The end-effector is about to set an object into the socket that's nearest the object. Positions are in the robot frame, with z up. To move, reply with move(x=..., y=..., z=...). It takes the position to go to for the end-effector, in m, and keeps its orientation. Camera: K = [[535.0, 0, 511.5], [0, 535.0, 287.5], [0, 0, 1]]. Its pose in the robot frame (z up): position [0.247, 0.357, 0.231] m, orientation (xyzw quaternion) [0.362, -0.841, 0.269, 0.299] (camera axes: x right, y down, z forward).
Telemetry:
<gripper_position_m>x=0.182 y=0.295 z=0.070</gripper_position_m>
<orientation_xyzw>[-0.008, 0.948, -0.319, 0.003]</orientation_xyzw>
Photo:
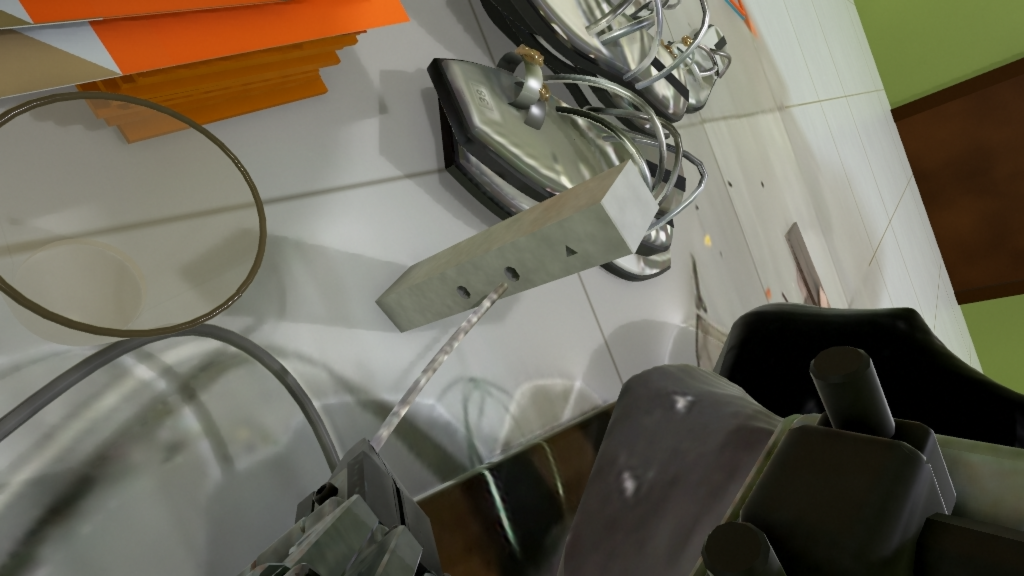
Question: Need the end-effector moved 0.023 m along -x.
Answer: move(x=0.159, y=0.295, z=0.070)
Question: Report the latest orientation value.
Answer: [-0.008, 0.948, -0.319, 0.003]
